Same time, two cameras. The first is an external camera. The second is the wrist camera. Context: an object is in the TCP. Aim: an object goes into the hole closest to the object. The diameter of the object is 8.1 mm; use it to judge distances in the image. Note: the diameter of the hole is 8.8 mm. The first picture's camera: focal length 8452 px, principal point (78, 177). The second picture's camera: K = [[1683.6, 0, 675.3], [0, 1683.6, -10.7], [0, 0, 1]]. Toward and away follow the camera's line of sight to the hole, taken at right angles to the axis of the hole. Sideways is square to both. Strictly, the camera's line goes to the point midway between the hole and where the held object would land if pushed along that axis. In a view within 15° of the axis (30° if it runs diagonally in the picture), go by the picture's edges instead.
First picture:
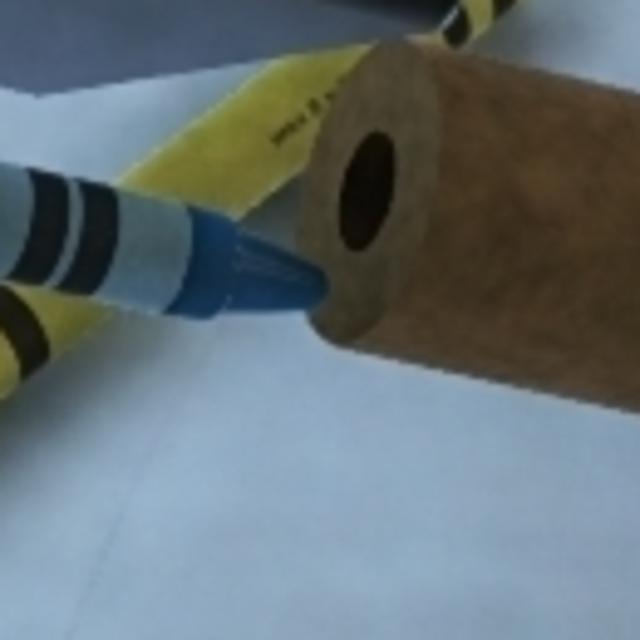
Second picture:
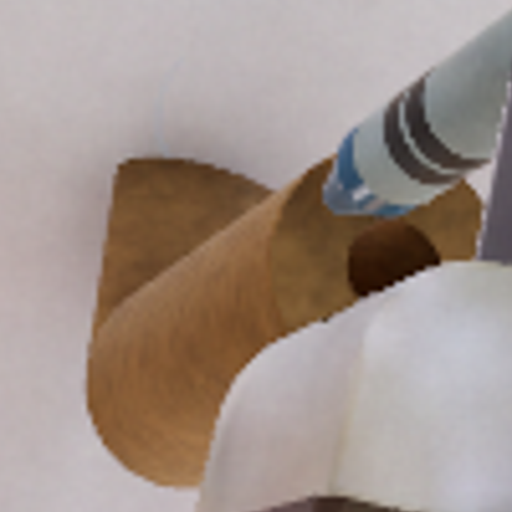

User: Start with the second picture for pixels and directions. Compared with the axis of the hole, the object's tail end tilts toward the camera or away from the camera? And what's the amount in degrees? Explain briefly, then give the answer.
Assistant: Leading end at (337, 198)
20 mm back along its center line: (444, 126)
If it were straight, that would be at (446, 126)
The difference has a component of 1.9 px toward the camera
At about 11.58 px/mm, that's 1.9 / 11.58 = 0.2 mm
Its tail end leans asin(0.2 / 20) = 1° that way, so its leading end points away from the camera
Answer: 1 degree toward
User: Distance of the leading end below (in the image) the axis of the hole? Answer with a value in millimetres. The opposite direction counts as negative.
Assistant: -7.6
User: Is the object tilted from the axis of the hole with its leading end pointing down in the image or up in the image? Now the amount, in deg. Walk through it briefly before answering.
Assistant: Leading end at (337, 198)
20 mm back along its center line: (444, 126)
If it were straight, that would be at (446, 126)
The difference has a component of 1.5 px up in the image
At about 13.52 px/mm, that's 1.5 / 13.52 = 0.1 mm
Its tail end leans asin(0.1 / 20) = 0° that way
Answer: 0 degrees
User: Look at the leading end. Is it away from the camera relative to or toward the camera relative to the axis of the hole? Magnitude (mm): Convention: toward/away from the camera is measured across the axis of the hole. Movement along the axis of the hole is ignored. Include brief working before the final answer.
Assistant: The second picture: leading end at (337, 198), hole at (395, 270)
The first picture: leading end at (325, 291), hole at (367, 191)
Let g be the gap along the axis, d the offset away from the second picture's camera, and s the offset downward in the second picture
s ≈ -7.6 mm
In the second picture it looks -1.5 mm out along the axis: 0.48 g + 0.88 d + 0.05 s = -1.5
In the first picture it looks 1.3 mm out along the axis: 0.91 g + 0.42 d + 0.01 s = 1.3
Solving: g = 2.8 mm, d = -2.8 mm
Answer: 2.8 mm toward
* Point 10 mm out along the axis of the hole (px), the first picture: (240, 161)
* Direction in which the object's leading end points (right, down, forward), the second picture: [-0.55, 0.36, 0.76]
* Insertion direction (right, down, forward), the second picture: [-0.55, 0.36, 0.75]
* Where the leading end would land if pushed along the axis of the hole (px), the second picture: (324, 207)
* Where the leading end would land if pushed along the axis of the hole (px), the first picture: (360, 299)
